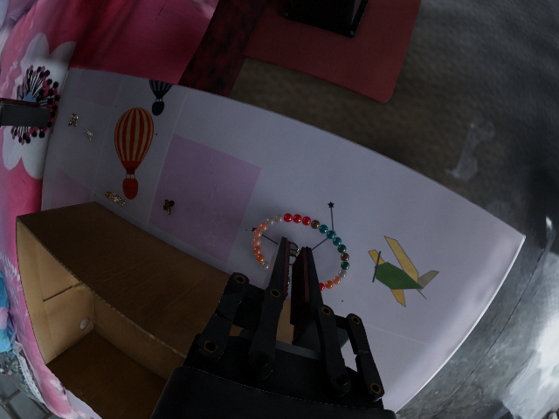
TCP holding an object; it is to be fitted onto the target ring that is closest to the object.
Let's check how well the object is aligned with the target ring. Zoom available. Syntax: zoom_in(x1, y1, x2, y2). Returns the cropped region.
zoom_in(240, 220, 340, 320)
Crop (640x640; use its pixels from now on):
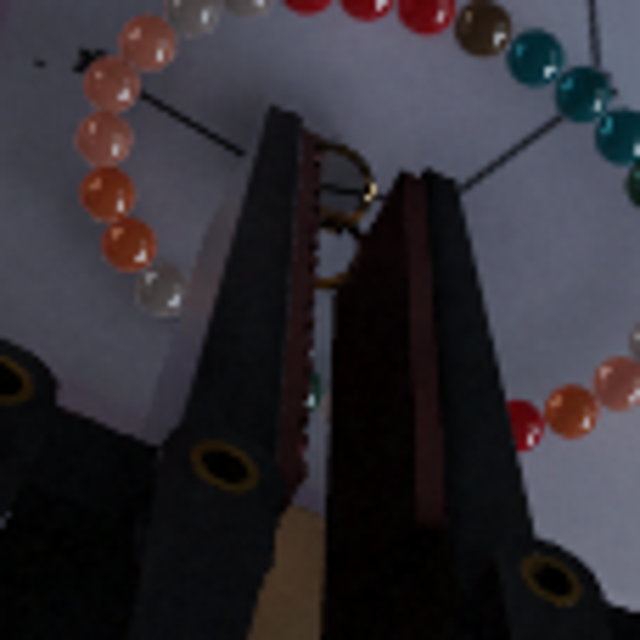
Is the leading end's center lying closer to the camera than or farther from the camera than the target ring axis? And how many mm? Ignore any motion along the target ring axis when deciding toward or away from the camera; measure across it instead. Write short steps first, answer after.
Leading end at (314, 243), target ring at (327, 192)
Gap along the axis ≈ 11.3 mm
Pushed straight on, it lands at (325, 216)
Its miss has a component of 22.9 px farther from the camera
Scale that way ≈ 6.92 px/mm
Offset = 22.9 / 6.92 = 3.3 mm
Answer: 3.3 mm farther
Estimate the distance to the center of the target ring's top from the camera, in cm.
21.9 cm
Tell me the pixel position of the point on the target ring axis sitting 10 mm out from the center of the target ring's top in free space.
(318, 215)
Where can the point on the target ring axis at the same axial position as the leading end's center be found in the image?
(316, 219)
